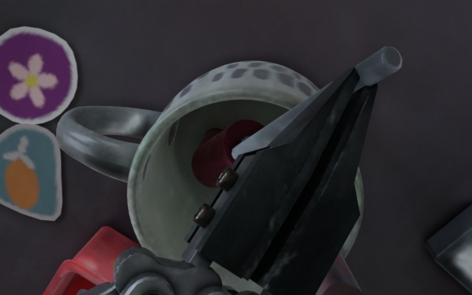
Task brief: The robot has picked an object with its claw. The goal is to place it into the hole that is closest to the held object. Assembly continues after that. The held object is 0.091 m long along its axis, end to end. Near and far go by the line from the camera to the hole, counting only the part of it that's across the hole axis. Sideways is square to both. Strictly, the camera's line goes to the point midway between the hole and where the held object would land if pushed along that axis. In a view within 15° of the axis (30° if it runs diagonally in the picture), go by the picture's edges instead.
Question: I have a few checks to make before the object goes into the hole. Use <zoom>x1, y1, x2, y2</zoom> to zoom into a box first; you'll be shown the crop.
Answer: <zoom>200, 100, 300, 200</zoom>
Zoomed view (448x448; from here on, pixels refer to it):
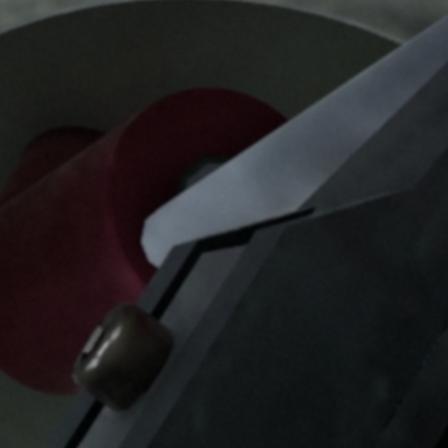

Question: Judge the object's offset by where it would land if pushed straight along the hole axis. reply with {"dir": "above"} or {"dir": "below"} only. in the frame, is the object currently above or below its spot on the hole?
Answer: {"dir": "below"}

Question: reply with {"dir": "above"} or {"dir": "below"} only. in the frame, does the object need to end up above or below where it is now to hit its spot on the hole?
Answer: {"dir": "above"}

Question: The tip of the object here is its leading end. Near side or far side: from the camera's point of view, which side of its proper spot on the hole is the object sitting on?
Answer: Near side

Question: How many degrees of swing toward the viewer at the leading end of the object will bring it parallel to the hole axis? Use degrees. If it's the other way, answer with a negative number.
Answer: -1

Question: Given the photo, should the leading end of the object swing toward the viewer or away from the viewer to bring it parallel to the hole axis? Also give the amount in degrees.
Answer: Away, 1°

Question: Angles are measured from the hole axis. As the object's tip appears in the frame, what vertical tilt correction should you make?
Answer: Tip tilted up

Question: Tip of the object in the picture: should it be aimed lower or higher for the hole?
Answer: higher

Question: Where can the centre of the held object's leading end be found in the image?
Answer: [170, 242]

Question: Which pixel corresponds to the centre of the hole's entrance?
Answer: [224, 206]

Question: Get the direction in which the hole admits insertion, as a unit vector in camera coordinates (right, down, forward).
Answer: [-0.40, 0.22, 0.89]

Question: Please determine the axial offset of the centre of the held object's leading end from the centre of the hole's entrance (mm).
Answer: 1.2 mm

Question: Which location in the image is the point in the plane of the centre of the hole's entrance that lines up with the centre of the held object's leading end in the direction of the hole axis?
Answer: [165, 245]
